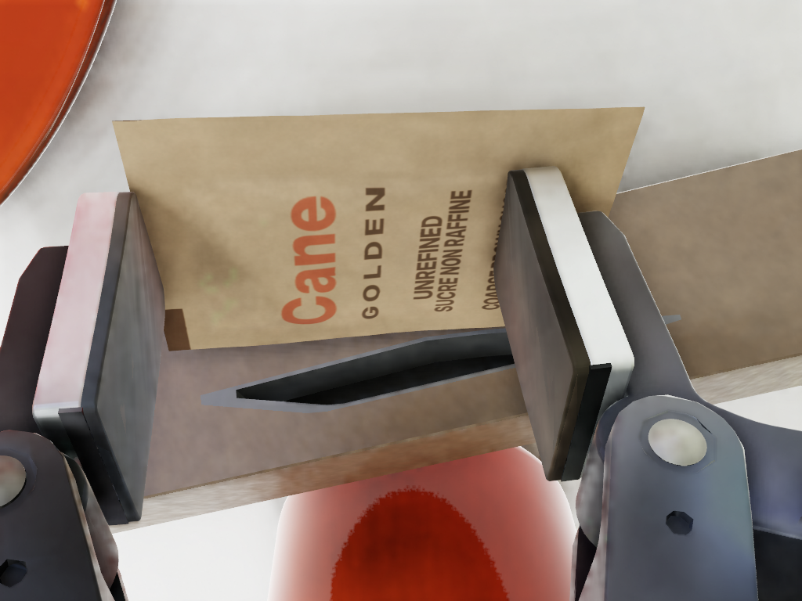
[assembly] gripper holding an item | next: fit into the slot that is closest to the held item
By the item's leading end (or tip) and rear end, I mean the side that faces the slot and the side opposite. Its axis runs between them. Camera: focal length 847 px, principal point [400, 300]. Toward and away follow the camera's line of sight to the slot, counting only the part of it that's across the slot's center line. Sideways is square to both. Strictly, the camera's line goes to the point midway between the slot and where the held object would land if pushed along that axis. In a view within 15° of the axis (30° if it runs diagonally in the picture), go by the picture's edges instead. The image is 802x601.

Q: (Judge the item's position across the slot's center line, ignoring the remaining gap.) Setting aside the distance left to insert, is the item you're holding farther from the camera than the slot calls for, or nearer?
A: Farther

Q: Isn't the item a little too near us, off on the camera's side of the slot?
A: No

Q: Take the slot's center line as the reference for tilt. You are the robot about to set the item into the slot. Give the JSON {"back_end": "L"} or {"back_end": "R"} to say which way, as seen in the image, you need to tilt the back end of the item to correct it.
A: {"back_end": "L"}

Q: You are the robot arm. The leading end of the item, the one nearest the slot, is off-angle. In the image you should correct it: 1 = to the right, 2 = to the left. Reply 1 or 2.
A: 1

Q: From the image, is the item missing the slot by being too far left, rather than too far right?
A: Yes

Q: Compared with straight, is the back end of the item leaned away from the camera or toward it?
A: Away from the camera

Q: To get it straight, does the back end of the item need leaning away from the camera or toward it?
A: Toward the camera
